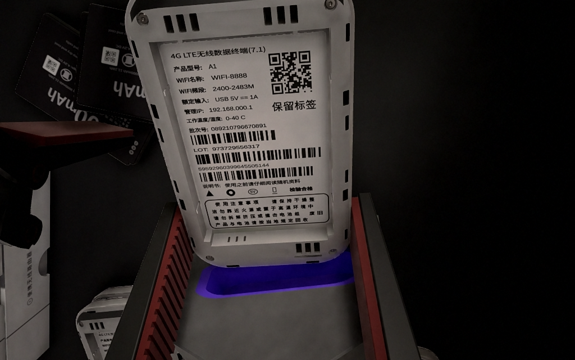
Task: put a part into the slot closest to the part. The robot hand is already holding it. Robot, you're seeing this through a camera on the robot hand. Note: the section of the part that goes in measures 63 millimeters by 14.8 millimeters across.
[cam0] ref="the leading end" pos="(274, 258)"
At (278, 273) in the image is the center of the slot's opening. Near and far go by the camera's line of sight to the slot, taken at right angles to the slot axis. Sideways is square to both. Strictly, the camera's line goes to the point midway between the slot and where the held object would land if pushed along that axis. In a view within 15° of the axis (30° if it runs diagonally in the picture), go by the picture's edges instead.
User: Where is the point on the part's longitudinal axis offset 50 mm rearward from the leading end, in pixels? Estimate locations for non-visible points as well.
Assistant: (259, 158)

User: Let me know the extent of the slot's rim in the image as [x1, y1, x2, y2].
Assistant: [206, 251, 356, 294]

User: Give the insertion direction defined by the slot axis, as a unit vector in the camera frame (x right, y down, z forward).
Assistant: [0.25, 0.73, 0.64]

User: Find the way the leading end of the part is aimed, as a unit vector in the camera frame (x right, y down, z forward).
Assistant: [0.08, 0.80, 0.59]

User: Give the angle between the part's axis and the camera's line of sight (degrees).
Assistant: 43°

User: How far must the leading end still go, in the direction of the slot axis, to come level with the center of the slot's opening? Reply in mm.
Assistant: 4.0 mm

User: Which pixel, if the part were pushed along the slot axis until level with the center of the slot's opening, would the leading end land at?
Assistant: (276, 263)

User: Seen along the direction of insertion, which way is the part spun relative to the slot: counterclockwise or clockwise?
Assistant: It's spun counterclockwise.

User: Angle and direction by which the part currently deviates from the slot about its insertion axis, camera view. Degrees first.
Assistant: 3° counterclockwise

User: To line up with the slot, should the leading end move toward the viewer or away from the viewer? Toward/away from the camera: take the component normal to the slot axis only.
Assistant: toward

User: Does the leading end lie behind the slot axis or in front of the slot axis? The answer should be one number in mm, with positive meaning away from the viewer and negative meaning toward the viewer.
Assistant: 5.0

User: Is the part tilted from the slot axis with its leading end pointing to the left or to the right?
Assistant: left

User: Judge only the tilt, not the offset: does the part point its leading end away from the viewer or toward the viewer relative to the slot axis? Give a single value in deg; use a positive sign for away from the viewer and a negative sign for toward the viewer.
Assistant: -1
